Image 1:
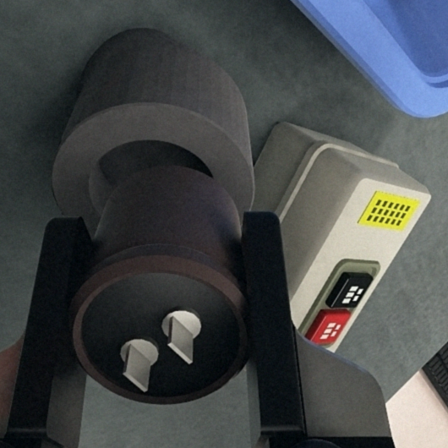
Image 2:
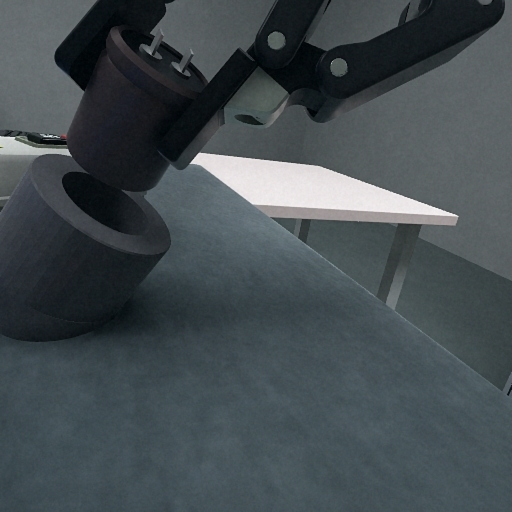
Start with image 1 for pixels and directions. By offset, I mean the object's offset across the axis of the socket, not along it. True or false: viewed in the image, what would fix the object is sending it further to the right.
False
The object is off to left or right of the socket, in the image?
Right
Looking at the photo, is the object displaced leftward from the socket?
No
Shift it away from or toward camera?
Away
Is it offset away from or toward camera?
Toward
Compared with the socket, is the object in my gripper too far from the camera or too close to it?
It's too close to the camera.
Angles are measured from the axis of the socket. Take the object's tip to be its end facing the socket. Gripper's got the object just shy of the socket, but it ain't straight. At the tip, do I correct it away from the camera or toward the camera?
Toward
